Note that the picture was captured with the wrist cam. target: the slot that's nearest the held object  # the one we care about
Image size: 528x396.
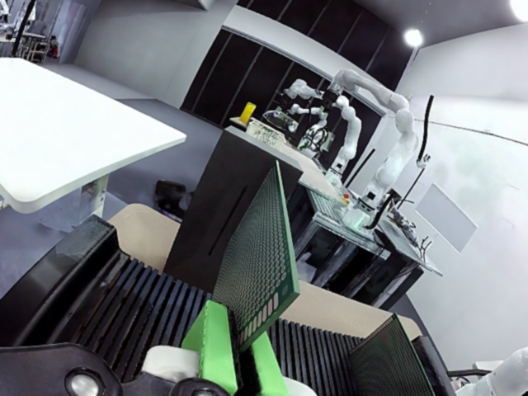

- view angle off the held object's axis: 24°
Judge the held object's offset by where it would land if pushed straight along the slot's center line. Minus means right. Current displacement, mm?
-15.1 mm
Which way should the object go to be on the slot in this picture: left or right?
left
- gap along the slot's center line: 23.6 mm
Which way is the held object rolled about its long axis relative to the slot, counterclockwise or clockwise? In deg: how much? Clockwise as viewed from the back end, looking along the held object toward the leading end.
0°
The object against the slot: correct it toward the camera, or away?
away
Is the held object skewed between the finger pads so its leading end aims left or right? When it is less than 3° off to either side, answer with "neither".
neither
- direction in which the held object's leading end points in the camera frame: [0.02, -0.37, 0.93]
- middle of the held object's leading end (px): (249, 207)
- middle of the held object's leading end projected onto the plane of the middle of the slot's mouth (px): (251, 195)
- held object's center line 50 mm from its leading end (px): (242, 245)
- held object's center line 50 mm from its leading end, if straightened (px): (243, 247)
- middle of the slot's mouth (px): (226, 223)
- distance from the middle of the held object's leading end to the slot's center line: 34.4 mm
